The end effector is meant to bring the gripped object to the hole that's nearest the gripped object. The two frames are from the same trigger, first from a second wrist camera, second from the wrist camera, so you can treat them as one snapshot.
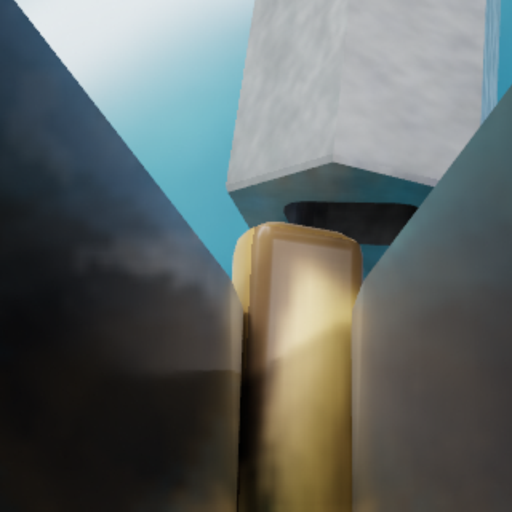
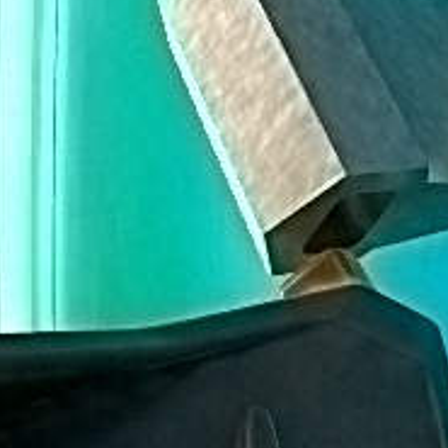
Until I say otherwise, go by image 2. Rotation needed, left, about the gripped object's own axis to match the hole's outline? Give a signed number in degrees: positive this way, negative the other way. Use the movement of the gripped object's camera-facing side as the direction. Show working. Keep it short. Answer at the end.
Across its leading end, its midline runs from x=279, y=294 to x=344, y=244
Matched to the hole, that would run from x=295, y=294 to x=328, y=244
So it's rolled about 35° right
So: +35
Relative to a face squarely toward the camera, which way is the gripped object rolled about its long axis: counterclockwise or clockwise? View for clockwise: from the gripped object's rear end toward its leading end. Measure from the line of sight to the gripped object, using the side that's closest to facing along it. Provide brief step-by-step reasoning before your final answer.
Across its leading end, its midline runs from x=279, y=294 to x=344, y=244
Square to the camera, that would run from x=275, y=291 to x=347, y=247
So it's rolled about 16° counterclockwise
So: Counterclockwise
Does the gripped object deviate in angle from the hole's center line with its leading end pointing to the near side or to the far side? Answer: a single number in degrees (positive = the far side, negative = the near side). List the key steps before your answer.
If it were straight, the gripped object would be seen about 67° from end-on
It's seen about 67° from end-on
Its rear end leans 67 - 67 = 0°
So: 0
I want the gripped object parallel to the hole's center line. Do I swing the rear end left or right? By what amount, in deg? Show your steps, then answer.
Leading end at x=311, y=269
10 mm back along its center line: x=352, y=337
If it were straight, that would be at x=344, y=341
The difference has a component of 8.5 px right
At about 8.69 px/mm, that's 8.5 / 8.69 = 1.0 mm
Its rear end leans asin(1.0 / 10) = 6° that way, so its leading end points left
So: Left, 6°
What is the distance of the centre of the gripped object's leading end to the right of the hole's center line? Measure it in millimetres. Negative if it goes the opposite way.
-6.4
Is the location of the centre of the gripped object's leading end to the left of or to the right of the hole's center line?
Left
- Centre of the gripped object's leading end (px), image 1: x=298, y=234
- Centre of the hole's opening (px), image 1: x=359, y=224
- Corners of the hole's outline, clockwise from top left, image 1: x=277, y=200, x=426, y=203, x=440, y=247, x=299, y=242
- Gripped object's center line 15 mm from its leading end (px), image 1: x=292, y=417
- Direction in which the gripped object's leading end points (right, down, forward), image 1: [0.07, -0.88, 0.46]
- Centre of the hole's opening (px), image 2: x=348, y=223
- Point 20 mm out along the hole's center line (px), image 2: x=419, y=367
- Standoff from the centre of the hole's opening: 3.3 mm
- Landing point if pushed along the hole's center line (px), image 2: x=300, y=246
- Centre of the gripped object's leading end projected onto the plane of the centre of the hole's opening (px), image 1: x=302, y=199
